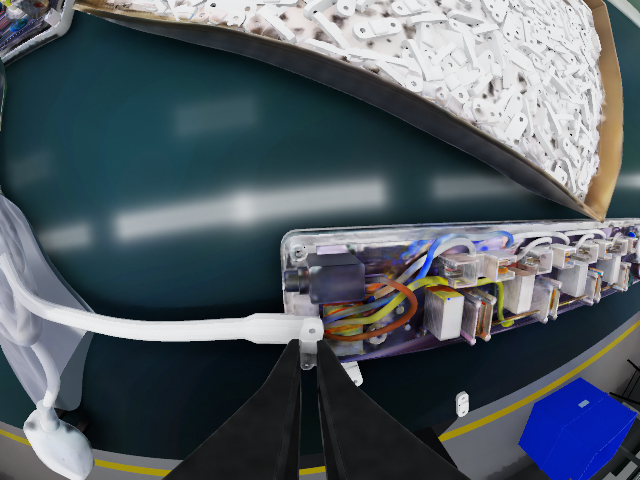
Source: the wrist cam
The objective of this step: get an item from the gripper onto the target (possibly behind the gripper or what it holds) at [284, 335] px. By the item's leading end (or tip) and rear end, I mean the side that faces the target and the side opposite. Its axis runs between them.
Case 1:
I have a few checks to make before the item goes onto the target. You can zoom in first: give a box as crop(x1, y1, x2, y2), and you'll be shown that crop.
crop(210, 220, 440, 450)
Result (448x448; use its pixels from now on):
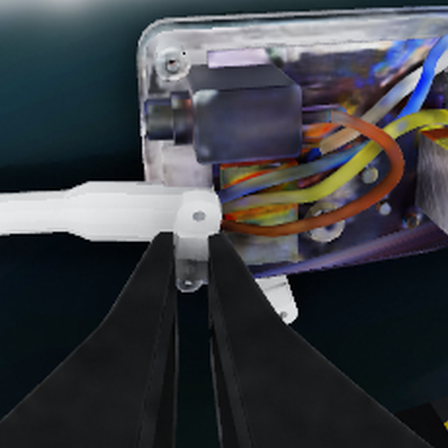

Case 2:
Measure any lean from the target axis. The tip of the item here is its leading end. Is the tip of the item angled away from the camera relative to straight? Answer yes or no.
no

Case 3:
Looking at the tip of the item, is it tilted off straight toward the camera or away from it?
Toward

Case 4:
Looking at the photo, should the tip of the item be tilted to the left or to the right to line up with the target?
To the left.

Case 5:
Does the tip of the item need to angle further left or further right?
Further left

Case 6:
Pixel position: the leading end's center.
[194, 232]

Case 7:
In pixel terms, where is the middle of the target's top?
[145, 224]

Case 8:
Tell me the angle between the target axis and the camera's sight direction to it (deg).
27°

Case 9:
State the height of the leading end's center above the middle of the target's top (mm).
5.2 mm

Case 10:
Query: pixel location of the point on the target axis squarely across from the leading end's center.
[146, 236]

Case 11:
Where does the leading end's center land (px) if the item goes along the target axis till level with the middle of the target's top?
[191, 220]
